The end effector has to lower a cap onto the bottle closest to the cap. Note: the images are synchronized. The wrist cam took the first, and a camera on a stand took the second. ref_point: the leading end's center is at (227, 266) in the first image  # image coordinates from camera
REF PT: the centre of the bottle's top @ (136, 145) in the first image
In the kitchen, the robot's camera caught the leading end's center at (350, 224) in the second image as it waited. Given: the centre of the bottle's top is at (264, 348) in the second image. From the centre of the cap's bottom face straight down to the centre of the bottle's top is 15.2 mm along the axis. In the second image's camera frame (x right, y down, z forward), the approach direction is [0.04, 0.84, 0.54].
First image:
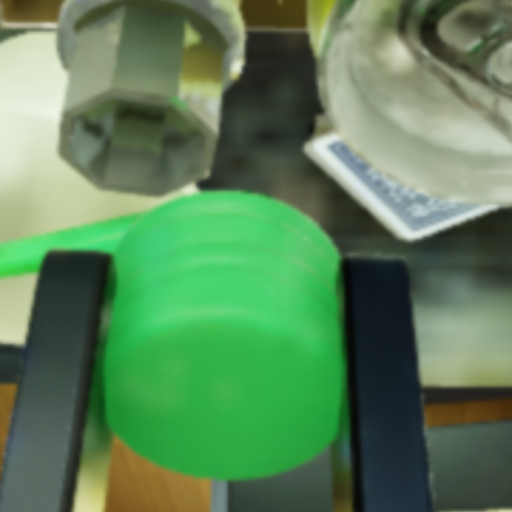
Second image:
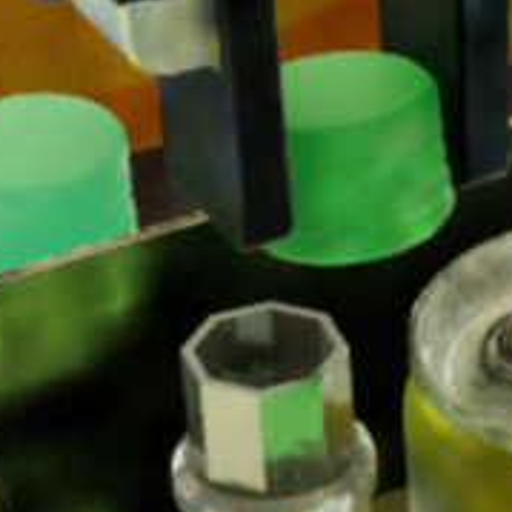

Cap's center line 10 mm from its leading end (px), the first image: (224, 339)
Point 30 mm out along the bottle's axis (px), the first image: (104, 373)
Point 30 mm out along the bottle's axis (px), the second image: (247, 142)
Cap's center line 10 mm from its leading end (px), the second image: (340, 150)
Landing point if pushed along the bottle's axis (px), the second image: (357, 327)
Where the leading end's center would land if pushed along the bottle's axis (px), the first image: (232, 161)
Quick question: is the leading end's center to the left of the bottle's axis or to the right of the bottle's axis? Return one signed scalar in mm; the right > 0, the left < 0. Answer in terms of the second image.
+11.7
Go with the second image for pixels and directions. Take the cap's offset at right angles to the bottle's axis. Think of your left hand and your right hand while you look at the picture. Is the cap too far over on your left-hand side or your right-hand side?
It's too far over on the right-hand side.
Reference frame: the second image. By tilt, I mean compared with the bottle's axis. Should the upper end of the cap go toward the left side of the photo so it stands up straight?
No
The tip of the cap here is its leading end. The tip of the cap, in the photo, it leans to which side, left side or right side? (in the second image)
right
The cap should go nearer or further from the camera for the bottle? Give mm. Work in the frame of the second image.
Nearer, 3.0 mm.
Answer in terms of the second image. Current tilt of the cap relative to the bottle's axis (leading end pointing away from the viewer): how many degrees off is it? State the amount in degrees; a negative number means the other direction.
-8
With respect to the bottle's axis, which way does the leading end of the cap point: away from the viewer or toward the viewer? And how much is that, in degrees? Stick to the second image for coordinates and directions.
Toward, 8°
